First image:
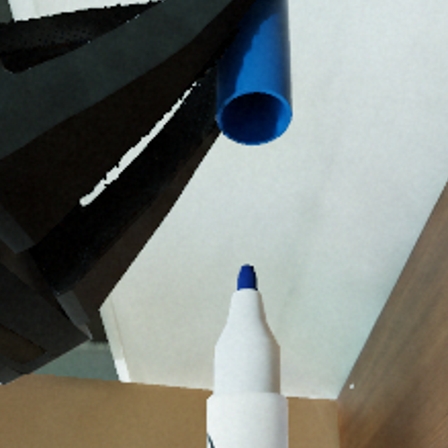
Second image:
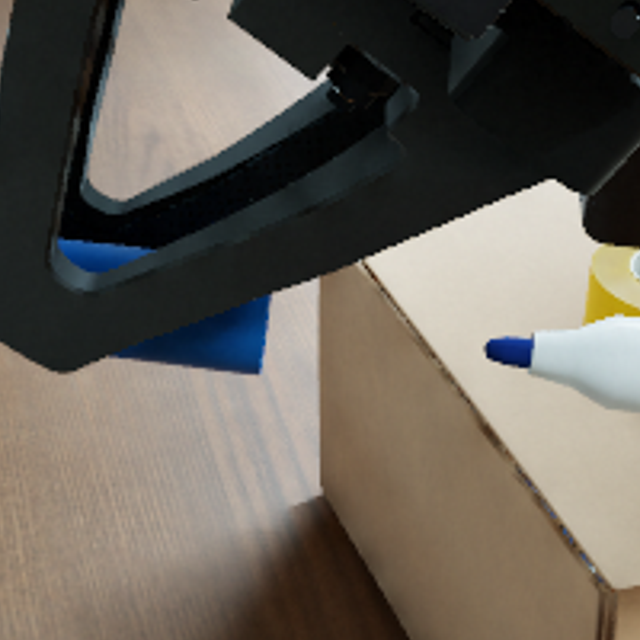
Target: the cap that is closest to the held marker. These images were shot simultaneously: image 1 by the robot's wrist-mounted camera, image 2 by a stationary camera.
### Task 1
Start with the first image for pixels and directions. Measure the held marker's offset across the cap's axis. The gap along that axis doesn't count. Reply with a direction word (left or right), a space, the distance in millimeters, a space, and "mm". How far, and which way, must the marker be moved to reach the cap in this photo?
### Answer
right 1.9 mm

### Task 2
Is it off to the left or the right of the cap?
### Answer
left

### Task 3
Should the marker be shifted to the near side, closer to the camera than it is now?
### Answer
Yes

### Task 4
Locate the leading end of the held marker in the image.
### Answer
(247, 264)

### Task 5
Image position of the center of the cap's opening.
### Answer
(254, 119)

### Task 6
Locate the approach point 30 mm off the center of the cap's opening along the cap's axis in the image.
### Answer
(256, 259)

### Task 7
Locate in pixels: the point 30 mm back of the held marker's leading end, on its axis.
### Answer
(247, 411)

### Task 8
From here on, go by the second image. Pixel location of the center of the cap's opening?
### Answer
(267, 320)

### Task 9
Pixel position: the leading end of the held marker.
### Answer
(483, 348)

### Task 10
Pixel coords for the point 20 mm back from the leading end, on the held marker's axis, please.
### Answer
(628, 364)

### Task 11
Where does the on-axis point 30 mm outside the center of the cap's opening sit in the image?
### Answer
(485, 347)

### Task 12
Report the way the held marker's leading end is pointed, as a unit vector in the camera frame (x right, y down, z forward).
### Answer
[-0.99, -0.11, -0.06]

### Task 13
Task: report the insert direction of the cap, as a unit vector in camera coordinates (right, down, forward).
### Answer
[-0.99, -0.12, -0.06]

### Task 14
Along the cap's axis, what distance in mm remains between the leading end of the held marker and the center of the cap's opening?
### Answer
29.4 mm

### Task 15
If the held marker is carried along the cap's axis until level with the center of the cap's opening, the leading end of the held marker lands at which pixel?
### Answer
(266, 321)

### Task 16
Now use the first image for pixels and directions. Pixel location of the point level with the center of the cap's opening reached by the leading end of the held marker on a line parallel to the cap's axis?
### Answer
(245, 130)
